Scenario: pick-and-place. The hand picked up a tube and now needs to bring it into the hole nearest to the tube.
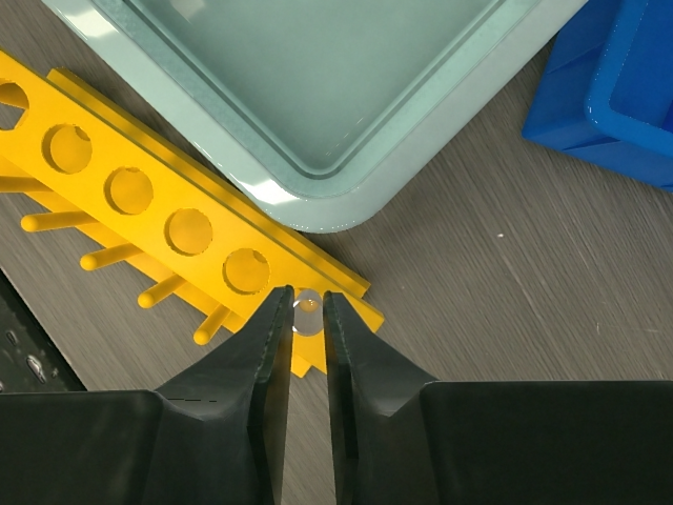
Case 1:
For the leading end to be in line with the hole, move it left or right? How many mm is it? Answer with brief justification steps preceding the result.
Leading end at (309,301), hole at (302,310)
Gap along the axis ≈ 3.5 mm
Pushed straight in, it lands at (309,299)
Its miss has a component of 6.6 px right
Scale that way ≈ 2.13 px/mm
Offset = 6.6 / 2.13 = 3.1 mm
Answer: left, 3.1 mm
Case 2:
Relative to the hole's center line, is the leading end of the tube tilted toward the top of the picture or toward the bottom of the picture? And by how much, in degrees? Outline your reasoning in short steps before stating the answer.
Leading end at (309,301)
50 mm back along its center line: (308,310)
If it were straight, that would be at (306,333)
The difference has a component of 22.5 px toward the top of the picture
At about 2.72 px/mm, that's 22.5 / 2.72 = 8.3 mm
Its tail end leans asin(8.3 / 50) = 10° that way, so its leading end points toward the bottom of the picture
Answer: down, 10°
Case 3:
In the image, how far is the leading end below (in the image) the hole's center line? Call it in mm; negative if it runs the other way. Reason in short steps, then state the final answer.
Leading end at (309,301), hole at (302,310)
Gap along the axis ≈ 3.5 mm
Pushed straight in, it lands at (309,299)
Its miss has a component of 11.1 px toward the top of the picture
Scale that way ≈ 2.08 px/mm
Offset = 11.1 / 2.08 = 5.3 mm
Answer: -5.3
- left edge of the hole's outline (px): (279,310)
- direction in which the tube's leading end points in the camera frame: [-0.05, 0.04, 1.00]
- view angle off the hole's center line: 14°
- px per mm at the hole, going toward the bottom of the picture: 2.1
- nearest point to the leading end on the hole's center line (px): (302,312)
